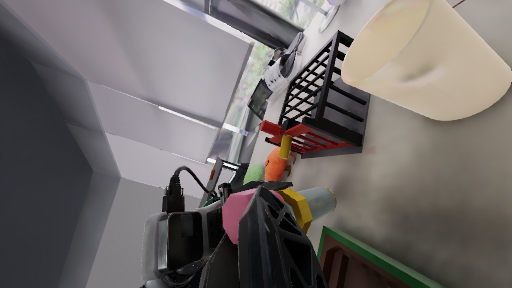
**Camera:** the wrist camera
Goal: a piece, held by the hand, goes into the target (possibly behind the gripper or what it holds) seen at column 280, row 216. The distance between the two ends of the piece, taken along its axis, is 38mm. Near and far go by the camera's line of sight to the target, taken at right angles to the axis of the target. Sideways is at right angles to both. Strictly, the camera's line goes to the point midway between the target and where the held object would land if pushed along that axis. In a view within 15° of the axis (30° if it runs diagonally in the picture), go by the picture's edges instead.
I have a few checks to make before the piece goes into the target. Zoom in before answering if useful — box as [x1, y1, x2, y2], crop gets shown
[220, 160, 320, 260]
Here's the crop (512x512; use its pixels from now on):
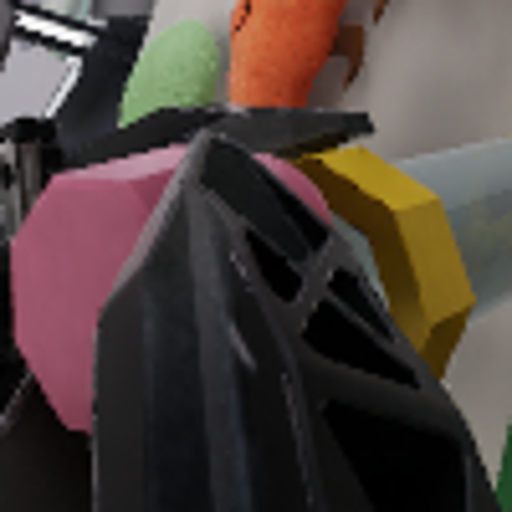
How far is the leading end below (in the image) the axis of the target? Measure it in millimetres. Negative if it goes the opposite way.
-9
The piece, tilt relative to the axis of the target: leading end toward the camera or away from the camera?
away
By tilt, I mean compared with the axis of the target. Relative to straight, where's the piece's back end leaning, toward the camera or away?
It's leaning toward the camera.
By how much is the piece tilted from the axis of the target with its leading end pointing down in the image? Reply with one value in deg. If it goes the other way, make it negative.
-4.4
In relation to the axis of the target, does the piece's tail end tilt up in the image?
no
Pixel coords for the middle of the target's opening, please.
(309, 288)
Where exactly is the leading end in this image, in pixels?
(277, 228)
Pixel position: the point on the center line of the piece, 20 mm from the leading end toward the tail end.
(191, 264)
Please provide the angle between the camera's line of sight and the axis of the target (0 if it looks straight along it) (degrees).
37.6
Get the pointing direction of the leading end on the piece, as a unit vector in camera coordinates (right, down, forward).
[0.62, 0.06, 0.78]
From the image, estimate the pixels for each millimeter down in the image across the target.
7.6
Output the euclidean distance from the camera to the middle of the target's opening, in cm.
13.4 cm
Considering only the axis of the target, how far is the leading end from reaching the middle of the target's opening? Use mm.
5 mm
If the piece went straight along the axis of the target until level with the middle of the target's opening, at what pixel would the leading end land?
(299, 221)
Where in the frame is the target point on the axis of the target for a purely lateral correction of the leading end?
(287, 296)
